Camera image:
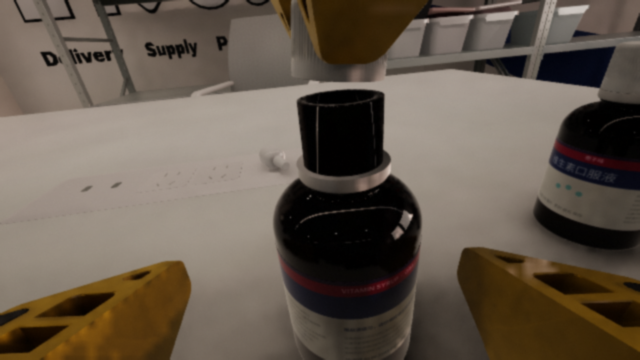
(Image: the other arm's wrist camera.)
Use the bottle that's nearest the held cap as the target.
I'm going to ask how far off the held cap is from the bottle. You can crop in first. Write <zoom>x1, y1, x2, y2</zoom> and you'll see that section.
<zoom>260, 0, 400, 140</zoom>
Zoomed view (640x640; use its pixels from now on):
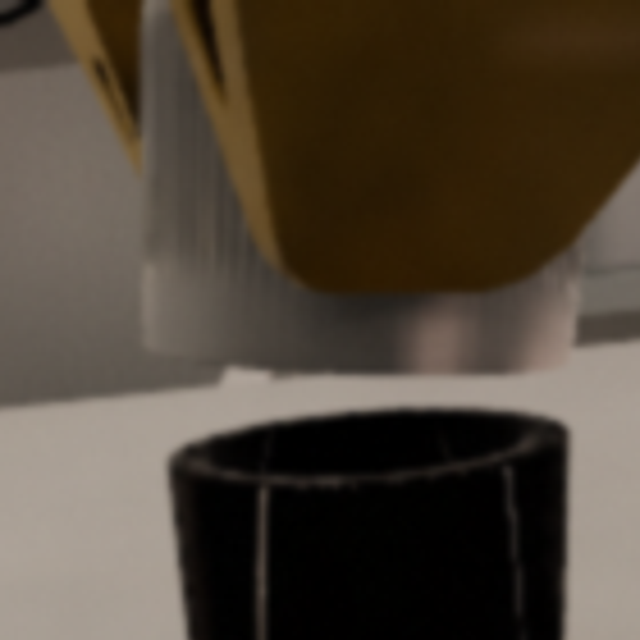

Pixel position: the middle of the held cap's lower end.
(356, 353)

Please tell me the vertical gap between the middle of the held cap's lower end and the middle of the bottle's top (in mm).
3.6 mm

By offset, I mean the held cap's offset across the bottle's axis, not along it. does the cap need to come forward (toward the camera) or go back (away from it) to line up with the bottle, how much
forward, 11.3 mm

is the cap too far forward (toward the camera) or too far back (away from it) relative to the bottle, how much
too far back, 11.3 mm

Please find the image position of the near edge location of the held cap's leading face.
(357, 375)

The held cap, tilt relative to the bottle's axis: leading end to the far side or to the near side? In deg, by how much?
near side, 2 degrees

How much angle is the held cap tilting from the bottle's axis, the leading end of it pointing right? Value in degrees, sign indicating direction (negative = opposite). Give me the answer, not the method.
-6

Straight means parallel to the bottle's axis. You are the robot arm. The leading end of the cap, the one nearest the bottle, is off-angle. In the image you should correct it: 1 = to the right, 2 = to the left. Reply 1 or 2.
1

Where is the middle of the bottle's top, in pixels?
(365, 442)

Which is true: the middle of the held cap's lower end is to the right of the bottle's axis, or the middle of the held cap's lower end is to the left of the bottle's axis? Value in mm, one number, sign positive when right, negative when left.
-0.3

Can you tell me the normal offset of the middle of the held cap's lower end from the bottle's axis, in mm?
11.3 mm
